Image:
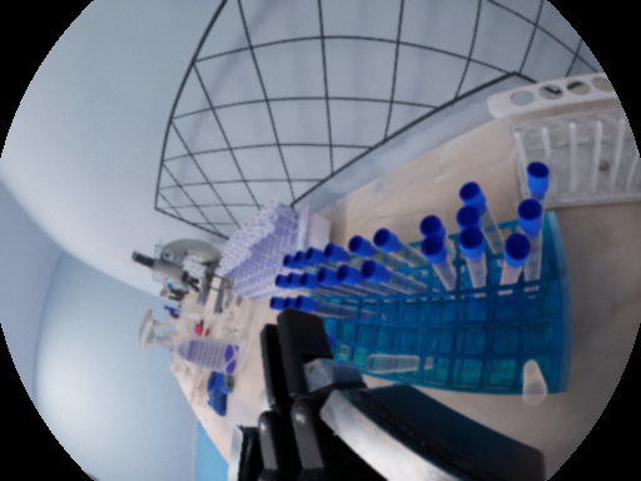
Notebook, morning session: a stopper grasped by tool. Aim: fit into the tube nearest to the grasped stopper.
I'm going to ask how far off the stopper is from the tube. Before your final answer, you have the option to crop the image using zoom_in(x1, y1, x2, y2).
zoom_in(280, 300, 410, 430)
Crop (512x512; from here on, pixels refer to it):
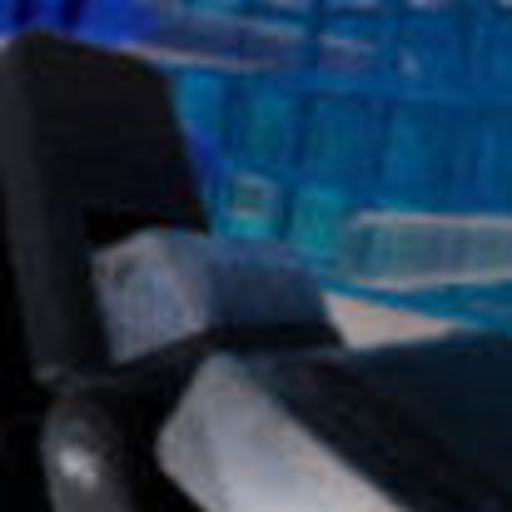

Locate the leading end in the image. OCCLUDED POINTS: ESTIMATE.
(192, 171)

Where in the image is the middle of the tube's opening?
(364, 250)

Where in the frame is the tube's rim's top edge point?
(367, 218)

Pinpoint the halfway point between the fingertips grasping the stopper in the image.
(38, 88)

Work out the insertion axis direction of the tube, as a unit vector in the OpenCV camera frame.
[0.74, 0.39, 0.54]

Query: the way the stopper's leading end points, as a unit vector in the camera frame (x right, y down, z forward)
[0.78, 0.53, 0.35]

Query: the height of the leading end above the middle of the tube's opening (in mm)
34.7 mm

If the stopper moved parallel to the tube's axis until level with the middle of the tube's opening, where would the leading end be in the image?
(357, 190)

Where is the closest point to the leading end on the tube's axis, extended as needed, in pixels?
(197, 245)

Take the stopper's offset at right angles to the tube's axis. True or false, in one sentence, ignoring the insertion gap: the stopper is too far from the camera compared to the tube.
True, it is too far from the camera.

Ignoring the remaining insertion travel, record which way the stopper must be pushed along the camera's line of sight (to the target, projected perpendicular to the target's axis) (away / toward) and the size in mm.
Toward, 2.5 mm

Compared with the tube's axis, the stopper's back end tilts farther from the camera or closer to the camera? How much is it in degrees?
Unclear from this view: probably between 1 deg farther and 32 deg farther. I'd look again from closer, or from another side.

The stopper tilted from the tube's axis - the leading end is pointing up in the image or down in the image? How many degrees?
Can't tell exactly from this view: probably between 3 deg up and 28 deg down. A closer look or another angle would help.
